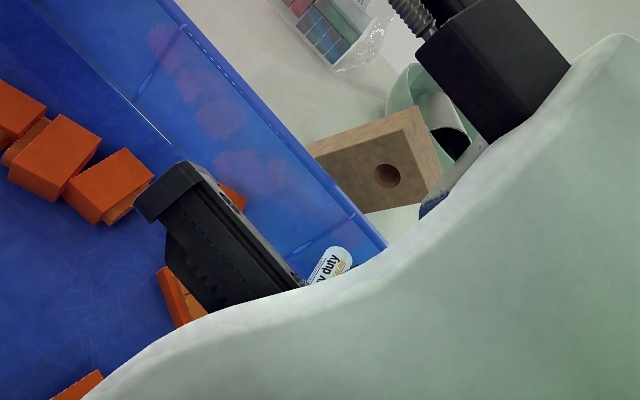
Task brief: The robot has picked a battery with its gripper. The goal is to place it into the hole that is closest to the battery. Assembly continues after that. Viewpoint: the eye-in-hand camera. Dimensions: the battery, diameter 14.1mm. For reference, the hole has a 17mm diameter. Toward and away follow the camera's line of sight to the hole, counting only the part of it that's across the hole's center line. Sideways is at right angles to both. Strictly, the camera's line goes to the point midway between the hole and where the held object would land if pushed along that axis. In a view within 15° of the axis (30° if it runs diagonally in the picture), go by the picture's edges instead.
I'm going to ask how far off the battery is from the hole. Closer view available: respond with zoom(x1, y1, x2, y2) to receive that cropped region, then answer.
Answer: zoom(240, 110, 450, 320)
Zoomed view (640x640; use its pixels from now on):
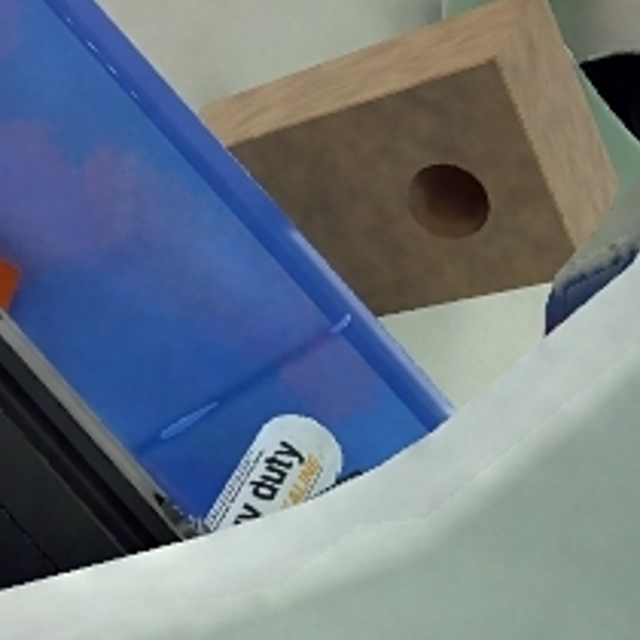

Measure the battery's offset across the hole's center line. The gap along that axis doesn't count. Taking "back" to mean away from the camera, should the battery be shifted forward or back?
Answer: forward
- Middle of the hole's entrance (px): (447, 202)
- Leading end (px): (301, 449)
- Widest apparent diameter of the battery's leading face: 89 px
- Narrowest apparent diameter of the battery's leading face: 66 px
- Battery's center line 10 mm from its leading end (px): (279, 488)
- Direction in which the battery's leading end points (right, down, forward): [0.37, -0.47, 0.80]
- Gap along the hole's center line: 70.2 mm
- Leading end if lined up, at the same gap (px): (321, 418)
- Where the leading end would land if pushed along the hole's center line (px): (428, 231)
